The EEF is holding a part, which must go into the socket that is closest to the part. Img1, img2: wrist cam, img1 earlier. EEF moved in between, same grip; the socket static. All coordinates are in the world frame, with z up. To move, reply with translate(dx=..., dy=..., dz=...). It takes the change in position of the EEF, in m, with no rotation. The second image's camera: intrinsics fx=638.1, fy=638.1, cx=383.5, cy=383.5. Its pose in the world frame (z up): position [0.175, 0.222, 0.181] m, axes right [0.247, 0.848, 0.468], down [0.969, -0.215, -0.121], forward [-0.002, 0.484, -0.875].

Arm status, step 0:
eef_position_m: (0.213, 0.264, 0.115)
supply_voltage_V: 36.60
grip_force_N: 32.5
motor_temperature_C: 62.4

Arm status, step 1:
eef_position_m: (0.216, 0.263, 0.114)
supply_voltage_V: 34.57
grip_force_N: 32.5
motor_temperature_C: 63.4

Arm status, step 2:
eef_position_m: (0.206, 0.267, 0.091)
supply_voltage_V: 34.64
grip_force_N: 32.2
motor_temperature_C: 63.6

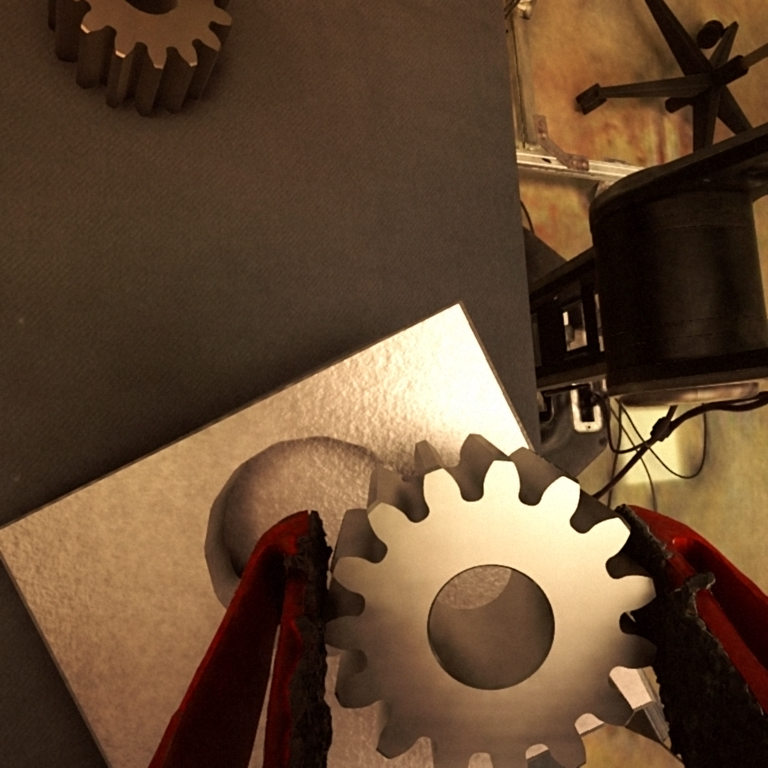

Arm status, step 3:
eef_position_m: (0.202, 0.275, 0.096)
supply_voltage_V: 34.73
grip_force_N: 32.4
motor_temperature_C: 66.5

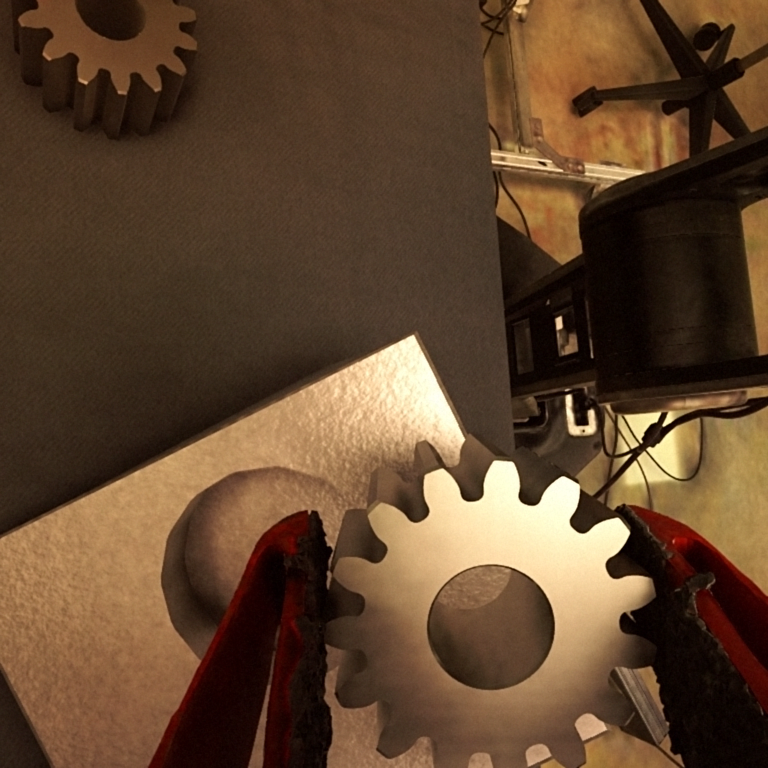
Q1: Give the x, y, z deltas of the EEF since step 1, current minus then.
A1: (-0.014, 0.012, -0.018)
